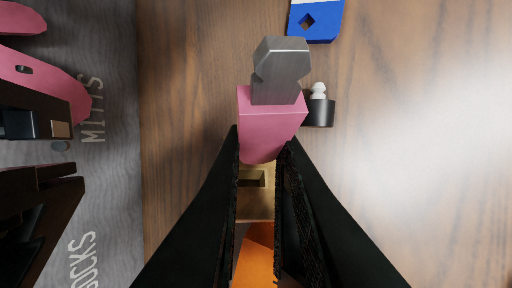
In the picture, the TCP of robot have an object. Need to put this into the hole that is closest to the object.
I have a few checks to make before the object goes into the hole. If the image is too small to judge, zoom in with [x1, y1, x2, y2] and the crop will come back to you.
[160, 0, 400, 240]
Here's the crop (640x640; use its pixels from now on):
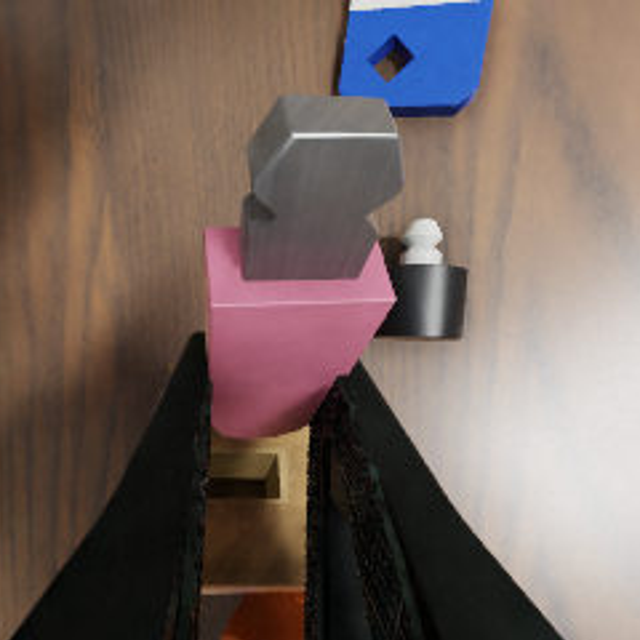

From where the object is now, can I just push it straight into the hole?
Not yet. Tilt the object's rear end 3° further from the camera, pivoting on its leading end. Roll it 5° clockwise, as seen from its rear end. Shift the object 4 mm nearer to the camera. Then push it straight in.

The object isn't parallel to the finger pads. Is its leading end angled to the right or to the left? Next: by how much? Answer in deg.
0°

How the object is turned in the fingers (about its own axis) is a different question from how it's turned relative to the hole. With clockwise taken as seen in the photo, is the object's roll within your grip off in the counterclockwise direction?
Yes

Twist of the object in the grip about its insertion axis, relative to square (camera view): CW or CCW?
CCW
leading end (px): [257, 412]
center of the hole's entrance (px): [239, 475]
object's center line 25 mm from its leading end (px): [275, 347]
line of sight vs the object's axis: 23°
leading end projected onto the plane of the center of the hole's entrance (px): [242, 461]
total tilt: 3°
